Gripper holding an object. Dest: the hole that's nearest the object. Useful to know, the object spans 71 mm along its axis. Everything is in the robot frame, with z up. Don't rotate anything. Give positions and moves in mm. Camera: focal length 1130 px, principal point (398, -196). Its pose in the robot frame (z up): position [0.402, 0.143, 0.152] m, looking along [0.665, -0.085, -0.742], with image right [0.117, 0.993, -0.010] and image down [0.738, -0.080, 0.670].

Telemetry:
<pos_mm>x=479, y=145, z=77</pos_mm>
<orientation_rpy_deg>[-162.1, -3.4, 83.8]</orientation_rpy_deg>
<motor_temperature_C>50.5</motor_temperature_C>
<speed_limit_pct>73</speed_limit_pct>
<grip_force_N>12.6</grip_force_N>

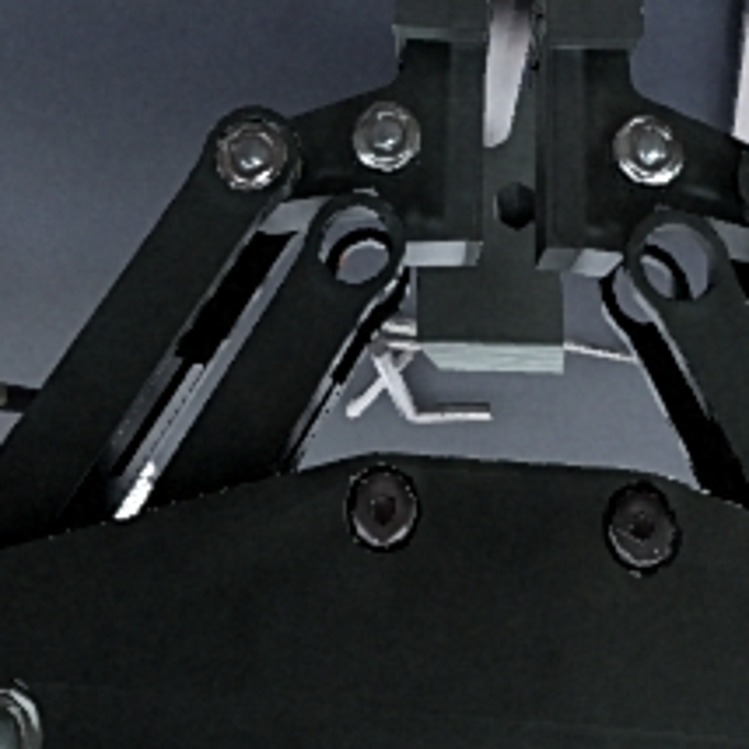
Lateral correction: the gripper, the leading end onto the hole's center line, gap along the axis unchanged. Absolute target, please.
x=480, y=147, z=81

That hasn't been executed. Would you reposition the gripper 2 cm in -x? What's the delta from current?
x=-20, y=0, z=0
